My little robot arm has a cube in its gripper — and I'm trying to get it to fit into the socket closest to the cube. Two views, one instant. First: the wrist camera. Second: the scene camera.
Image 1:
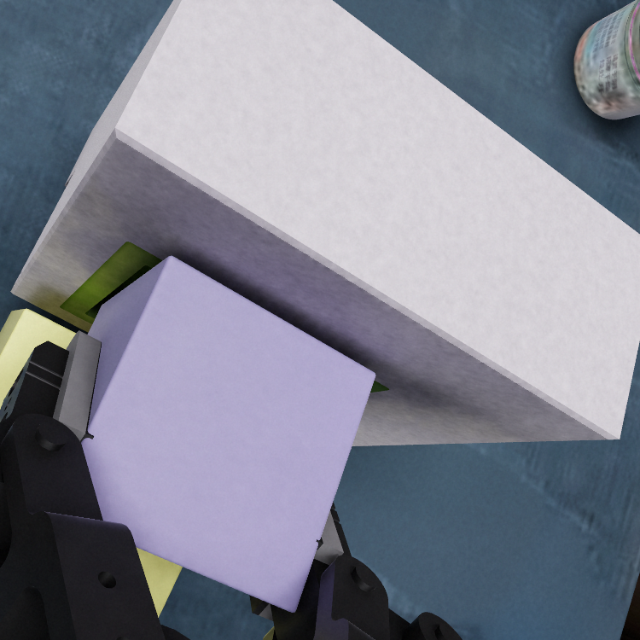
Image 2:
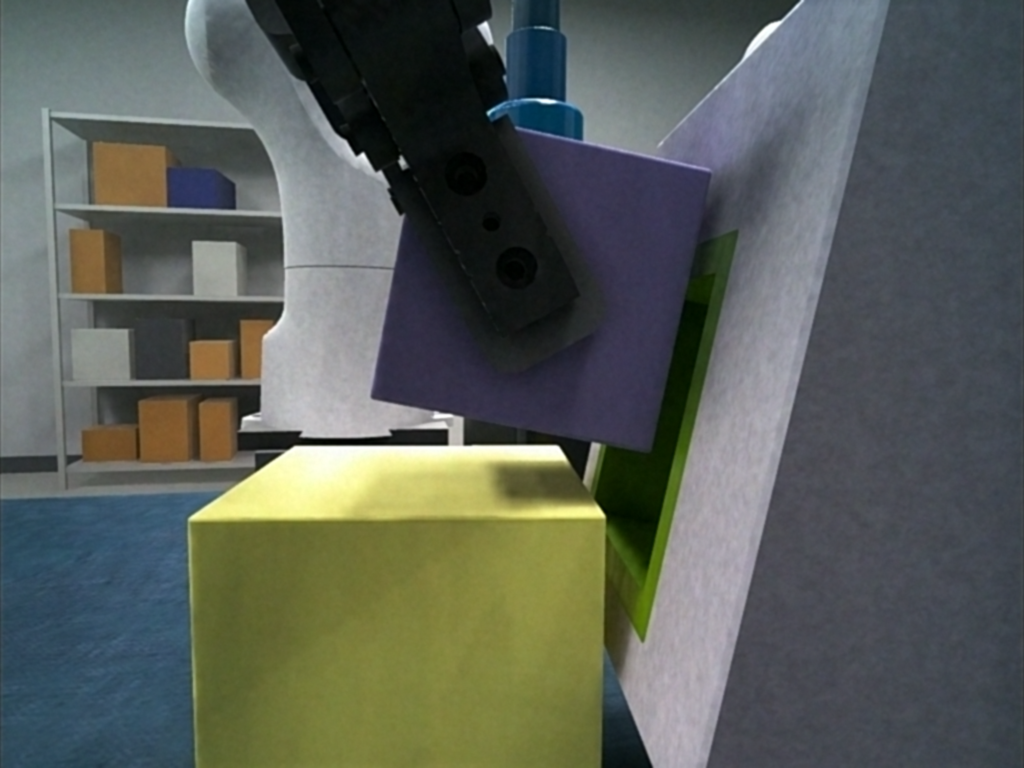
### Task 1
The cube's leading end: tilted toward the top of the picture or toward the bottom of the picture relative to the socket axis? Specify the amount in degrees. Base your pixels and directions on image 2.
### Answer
0.6° up

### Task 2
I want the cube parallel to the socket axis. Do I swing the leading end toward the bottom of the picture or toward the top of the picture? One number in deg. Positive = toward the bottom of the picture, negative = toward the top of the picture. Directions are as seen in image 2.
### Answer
+0.6

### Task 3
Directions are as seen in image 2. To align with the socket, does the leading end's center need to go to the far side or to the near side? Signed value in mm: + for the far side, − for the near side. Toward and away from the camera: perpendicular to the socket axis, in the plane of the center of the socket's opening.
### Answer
-2.6

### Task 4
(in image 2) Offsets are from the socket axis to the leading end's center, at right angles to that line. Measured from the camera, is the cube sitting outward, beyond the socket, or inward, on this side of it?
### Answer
Outward

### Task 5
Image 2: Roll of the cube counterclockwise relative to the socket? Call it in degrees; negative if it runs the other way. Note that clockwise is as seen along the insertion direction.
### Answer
-0.3

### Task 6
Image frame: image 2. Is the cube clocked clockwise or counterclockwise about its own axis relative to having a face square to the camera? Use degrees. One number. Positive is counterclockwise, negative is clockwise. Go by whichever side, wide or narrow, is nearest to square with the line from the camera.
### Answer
+3.4

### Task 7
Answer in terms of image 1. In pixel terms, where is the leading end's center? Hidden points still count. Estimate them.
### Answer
(227, 335)

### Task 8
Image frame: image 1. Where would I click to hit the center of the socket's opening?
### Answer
(206, 343)

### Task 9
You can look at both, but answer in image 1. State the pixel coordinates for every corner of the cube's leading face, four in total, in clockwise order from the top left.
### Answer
(101, 303), (170, 253), (378, 373), (265, 391)

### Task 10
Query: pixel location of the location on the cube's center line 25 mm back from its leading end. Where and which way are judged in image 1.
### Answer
(184, 436)

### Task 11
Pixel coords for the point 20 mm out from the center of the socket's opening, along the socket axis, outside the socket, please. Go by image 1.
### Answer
(176, 414)

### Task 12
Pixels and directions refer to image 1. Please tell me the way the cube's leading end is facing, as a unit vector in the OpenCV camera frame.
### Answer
[0.37, -0.88, 0.30]

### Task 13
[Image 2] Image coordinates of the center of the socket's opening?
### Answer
(641, 415)

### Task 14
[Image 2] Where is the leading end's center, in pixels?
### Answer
(648, 315)

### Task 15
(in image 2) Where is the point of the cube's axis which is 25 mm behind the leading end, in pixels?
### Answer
(530, 291)

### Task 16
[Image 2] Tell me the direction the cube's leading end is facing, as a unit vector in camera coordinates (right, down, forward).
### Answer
[0.98, 0.19, 0.06]

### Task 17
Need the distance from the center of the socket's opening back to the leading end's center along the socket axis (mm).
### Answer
2.5

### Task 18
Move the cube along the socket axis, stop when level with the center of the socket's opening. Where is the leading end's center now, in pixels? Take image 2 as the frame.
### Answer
(660, 318)

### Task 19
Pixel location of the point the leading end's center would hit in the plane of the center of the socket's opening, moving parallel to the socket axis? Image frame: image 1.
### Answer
(231, 325)
